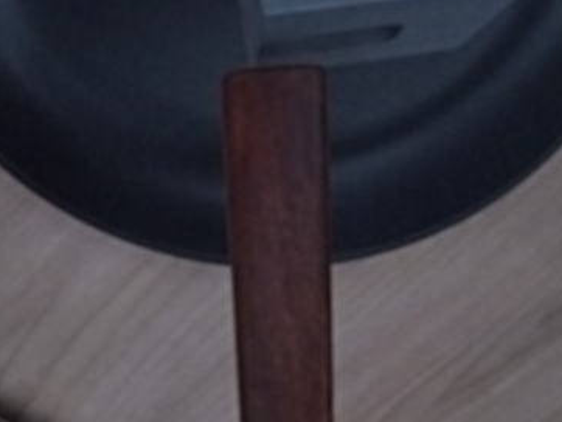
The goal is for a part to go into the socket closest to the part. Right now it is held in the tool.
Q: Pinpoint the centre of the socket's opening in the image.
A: [346, 39]
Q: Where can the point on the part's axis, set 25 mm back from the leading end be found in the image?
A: [278, 223]
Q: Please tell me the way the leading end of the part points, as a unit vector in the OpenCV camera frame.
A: [-0.03, -0.97, 0.23]
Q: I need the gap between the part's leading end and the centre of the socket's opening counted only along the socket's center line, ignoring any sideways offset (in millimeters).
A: 5.2 mm
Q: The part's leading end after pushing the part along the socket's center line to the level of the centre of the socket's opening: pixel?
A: [267, 39]
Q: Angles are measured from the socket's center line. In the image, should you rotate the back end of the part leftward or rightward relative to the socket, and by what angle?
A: Rightward, 6.1°
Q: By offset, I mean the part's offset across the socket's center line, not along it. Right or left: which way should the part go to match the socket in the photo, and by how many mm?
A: Right, 13.3 mm
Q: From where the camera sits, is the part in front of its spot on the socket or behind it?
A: in front
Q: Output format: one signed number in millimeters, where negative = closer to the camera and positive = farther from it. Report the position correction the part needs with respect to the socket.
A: 9.6
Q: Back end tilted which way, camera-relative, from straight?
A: Toward the camera.
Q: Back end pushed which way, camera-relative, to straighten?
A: Away from the camera.
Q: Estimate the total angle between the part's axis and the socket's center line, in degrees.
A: 6.3 deg
